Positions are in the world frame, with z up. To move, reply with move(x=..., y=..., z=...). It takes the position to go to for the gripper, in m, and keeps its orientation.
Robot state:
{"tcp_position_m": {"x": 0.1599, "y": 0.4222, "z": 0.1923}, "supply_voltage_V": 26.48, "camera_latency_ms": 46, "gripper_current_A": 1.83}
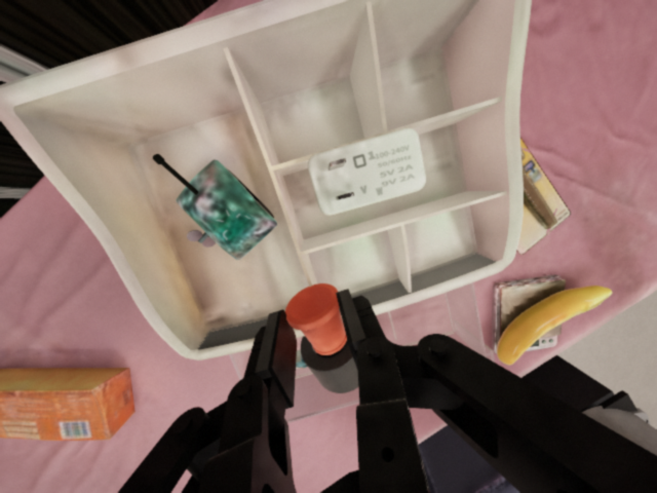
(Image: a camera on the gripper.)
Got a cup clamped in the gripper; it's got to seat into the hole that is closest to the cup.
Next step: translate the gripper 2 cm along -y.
move(x=0.1599, y=0.4022, z=0.1923)
